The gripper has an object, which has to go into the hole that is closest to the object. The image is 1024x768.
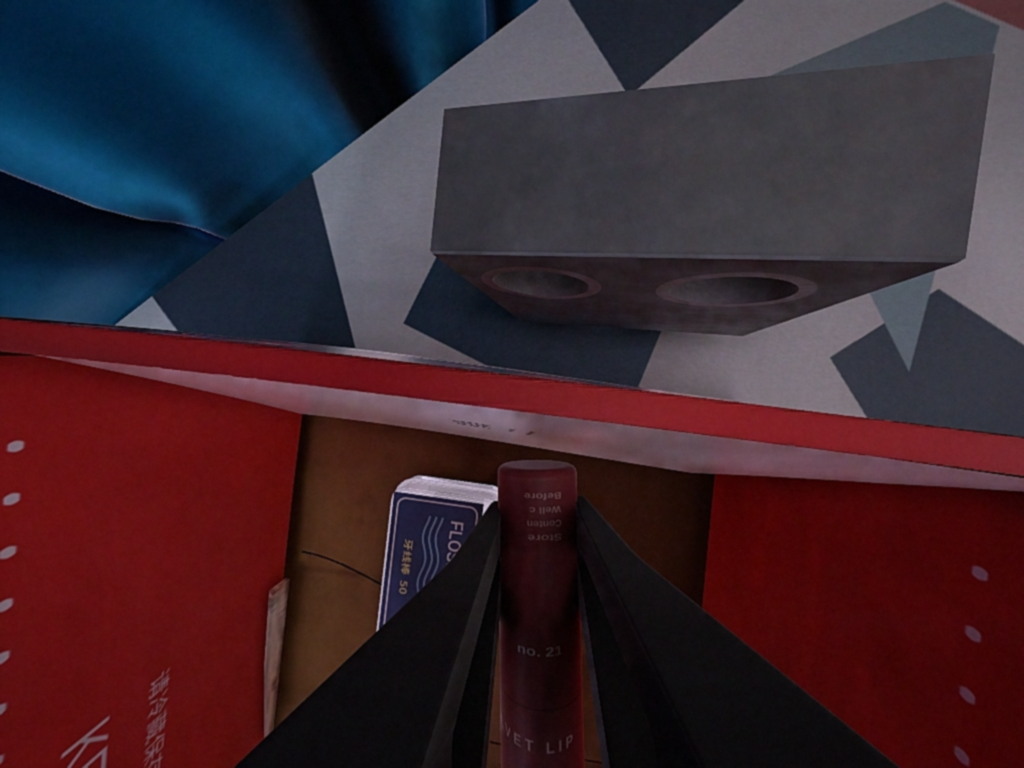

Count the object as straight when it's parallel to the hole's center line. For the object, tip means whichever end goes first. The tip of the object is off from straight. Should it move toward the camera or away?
toward
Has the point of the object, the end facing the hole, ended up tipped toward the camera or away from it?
Away from it
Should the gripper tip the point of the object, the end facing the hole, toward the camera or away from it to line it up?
Toward the camera
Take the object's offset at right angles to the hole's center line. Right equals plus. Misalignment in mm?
4 mm
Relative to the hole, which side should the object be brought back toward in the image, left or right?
Left
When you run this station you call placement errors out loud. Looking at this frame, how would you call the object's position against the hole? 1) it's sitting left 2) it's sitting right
2
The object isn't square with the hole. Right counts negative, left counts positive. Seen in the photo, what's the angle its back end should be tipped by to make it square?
7°
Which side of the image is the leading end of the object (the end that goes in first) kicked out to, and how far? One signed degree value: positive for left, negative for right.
7°
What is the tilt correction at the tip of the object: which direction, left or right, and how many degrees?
Right, 7°
